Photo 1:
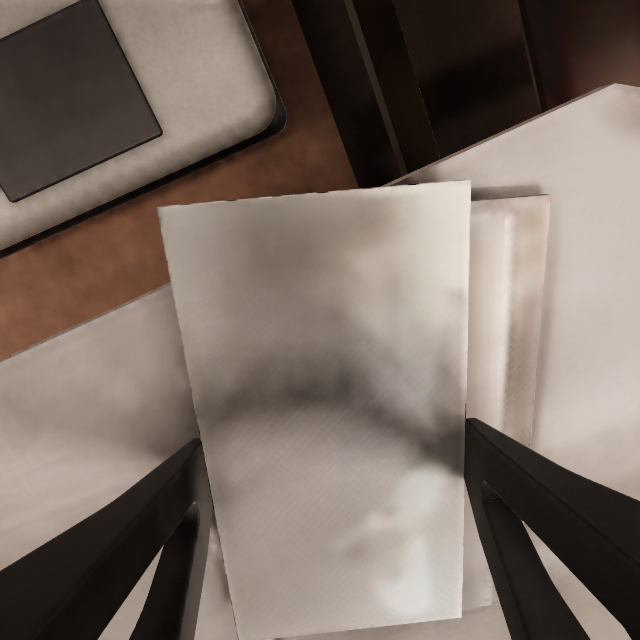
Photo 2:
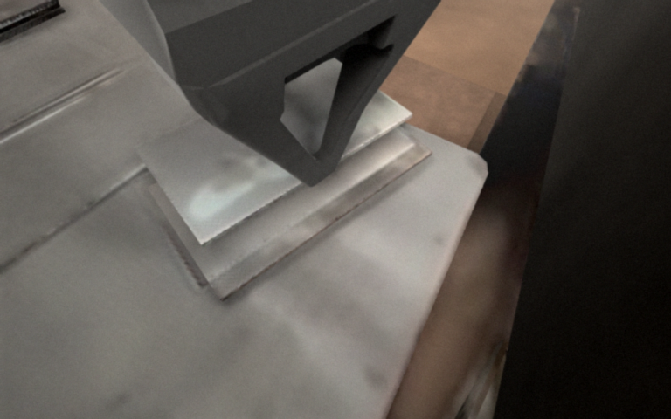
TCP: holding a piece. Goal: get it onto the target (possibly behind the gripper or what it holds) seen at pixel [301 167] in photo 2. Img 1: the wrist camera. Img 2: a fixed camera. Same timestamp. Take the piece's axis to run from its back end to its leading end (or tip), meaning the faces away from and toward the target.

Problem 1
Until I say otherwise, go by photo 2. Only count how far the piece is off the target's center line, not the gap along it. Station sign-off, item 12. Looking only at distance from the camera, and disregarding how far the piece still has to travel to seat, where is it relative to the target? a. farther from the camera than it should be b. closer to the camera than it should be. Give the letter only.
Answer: a
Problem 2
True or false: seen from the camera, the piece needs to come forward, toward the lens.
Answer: True
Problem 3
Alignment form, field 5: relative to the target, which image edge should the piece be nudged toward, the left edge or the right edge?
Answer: Right edge
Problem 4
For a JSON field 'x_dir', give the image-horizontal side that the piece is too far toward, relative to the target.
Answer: left
